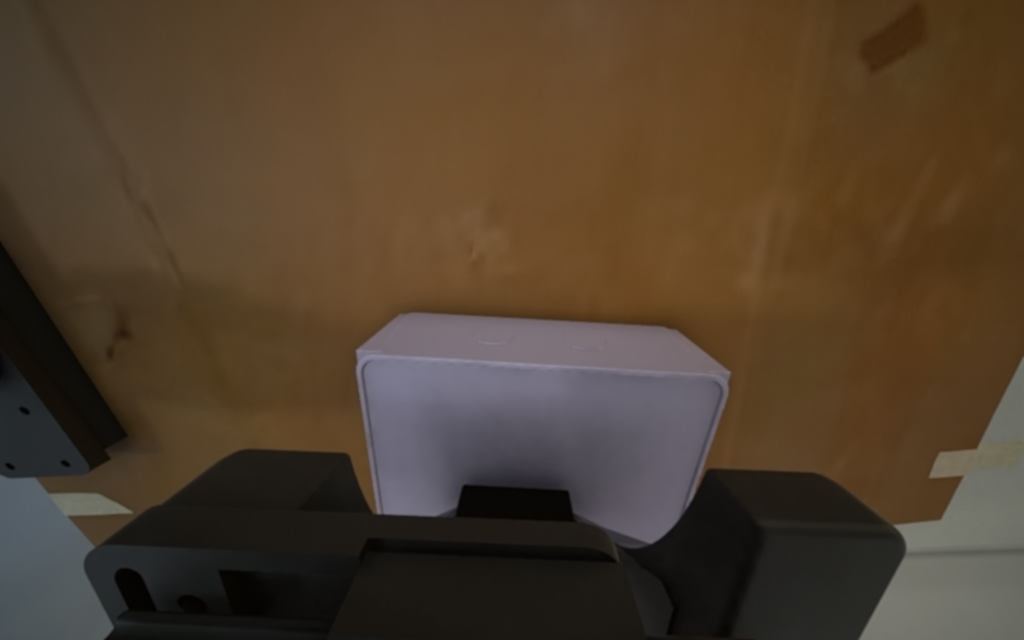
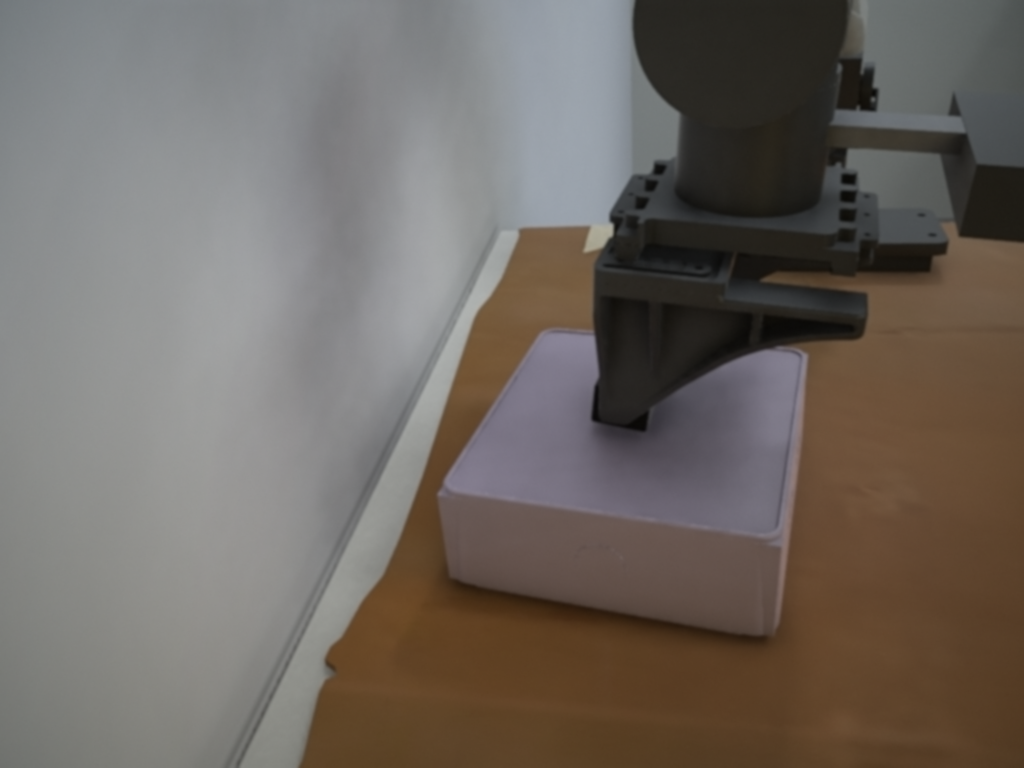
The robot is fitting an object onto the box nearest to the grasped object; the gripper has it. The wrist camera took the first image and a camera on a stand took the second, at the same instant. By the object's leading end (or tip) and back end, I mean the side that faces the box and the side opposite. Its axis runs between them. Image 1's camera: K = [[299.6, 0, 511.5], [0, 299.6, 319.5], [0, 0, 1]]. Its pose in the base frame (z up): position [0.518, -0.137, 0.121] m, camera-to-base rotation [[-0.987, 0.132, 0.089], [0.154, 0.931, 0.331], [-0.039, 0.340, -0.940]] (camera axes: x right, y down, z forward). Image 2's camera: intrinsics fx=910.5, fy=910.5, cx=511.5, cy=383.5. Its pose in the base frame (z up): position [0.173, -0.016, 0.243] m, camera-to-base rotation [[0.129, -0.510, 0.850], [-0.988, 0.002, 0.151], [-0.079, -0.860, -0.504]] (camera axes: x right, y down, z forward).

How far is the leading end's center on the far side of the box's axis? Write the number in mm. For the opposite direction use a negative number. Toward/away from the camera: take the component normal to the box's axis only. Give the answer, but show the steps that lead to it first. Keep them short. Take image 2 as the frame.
Image 2: leading end at (628, 399), box at (639, 414)
Image 1: leading end at (514, 508), box at (529, 492)
Let g be the gap along the axis, d the offset away from image 2's camera, and s the offset to the right in image 2
s ≈ -4.7 mm
In image 2 it looks 7.3 mm out along the axis: 0.84 g + 0.54 d = 7.3
In image 1 it looks -7.3 mm across the axis (right is positive): -0.99 d - 0.14 s = -7.3
Solving: g = 3.5 mm, d = 8.0 mm
So: +8.0
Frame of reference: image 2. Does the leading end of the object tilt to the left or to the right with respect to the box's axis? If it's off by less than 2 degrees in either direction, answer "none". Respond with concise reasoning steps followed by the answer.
Leading end at (628, 399)
10 mm back along its center line: (631, 381)
If it were straight, that would be at (628, 381)
The difference has a component of 2.6 px to the right
At about 2.17 px/mm, that's 2.6 / 2.17 = 1.2 mm
Its back end leans asin(1.2 / 10) = 7° that way, so its leading end points to the left
So: Left
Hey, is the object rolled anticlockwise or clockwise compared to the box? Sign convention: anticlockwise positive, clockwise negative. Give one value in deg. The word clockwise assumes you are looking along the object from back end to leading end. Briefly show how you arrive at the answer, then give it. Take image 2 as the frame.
Across its leading end, its midline runs from (602, 394) to (656, 405)
Matched to the box, that would run from (602, 393) to (656, 405)
So it's rolled about 1° anticlockwise
So: +1
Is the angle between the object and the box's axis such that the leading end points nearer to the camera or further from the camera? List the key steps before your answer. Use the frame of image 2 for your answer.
If it were straight, the object would be seen about 58° from end-on
It's seen about 57° from end-on
Its back end leans 58 - 57 = 1° nearer to the camera, so its leading end points further from the camera
So: Further
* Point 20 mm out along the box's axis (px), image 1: (530, 535)
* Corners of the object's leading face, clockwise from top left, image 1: (462, 482), (569, 488), (565, 533), (462, 527)
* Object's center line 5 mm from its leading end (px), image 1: (514, 517)
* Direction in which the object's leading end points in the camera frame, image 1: [0.03, -0.22, 0.97]
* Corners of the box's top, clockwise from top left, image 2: (546, 330), (803, 352), (776, 539), (443, 489)
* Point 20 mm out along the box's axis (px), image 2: (638, 377)
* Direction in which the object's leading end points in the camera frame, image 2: [-0.04, 0.84, 0.54]
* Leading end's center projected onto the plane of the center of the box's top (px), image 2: (629, 405)
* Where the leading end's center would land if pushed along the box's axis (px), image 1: (514, 501)
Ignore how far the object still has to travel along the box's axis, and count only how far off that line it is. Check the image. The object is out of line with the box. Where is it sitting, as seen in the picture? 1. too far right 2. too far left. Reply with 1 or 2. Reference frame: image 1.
2
